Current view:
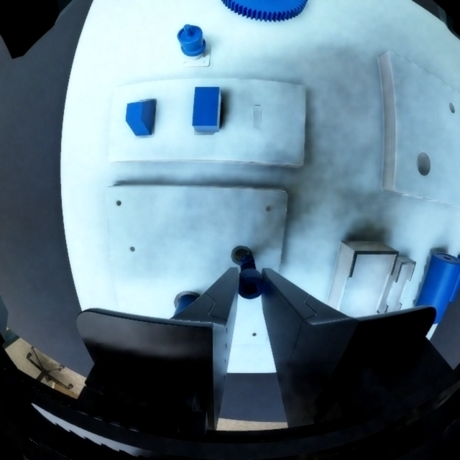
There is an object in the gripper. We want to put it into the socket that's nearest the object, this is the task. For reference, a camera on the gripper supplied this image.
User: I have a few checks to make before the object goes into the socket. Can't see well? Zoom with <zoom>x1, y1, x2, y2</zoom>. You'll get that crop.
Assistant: <zoom>200, 220, 300, 320</zoom>
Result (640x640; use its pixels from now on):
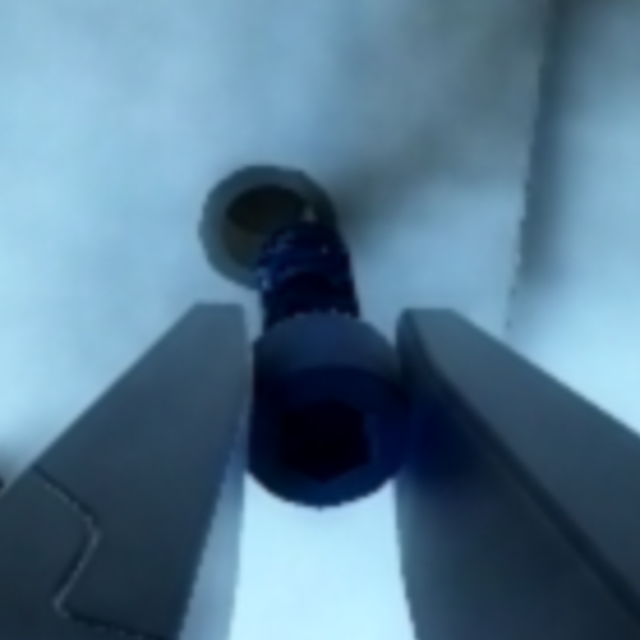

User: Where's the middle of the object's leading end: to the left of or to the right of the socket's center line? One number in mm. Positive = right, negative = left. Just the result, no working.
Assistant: 2.7

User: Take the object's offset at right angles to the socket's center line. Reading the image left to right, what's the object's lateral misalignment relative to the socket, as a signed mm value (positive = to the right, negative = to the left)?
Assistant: +2.7 mm

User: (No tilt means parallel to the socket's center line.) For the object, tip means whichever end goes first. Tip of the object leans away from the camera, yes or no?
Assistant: No

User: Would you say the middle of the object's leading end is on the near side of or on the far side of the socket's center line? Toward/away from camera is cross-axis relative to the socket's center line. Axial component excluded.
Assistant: far side

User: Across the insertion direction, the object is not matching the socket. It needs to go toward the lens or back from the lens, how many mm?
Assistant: Toward the lens, 1.6 mm.

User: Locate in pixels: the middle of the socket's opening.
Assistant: (268, 229)

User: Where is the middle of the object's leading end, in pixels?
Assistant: (303, 260)

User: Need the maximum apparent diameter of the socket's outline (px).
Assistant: 95

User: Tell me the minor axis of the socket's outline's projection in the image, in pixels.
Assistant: 88

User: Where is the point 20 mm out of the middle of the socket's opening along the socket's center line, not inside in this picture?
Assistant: (278, 320)

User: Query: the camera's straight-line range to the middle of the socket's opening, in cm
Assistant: 13.1 cm

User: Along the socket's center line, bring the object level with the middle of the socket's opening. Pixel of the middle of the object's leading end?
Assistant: (300, 241)
